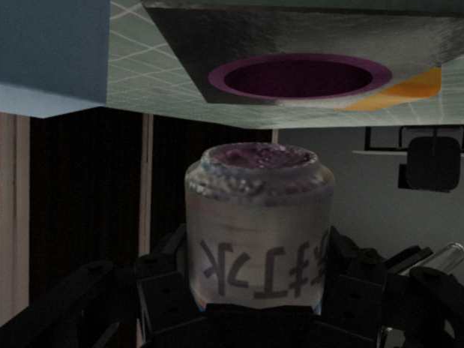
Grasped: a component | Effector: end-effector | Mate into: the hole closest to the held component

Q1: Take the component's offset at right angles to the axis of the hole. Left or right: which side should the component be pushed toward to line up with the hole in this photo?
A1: right

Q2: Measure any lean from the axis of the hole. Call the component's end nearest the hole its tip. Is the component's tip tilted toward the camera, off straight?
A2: Yes.

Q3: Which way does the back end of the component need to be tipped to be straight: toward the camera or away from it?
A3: The back end needs to be tipped toward the camera.

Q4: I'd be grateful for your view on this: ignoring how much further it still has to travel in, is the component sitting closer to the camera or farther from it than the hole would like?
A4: closer

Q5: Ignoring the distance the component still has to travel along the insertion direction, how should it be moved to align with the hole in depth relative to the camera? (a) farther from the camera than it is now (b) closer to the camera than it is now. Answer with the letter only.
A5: a

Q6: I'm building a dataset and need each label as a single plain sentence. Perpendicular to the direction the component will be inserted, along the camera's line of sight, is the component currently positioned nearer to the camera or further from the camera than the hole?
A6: It is positioned nearer to the camera.
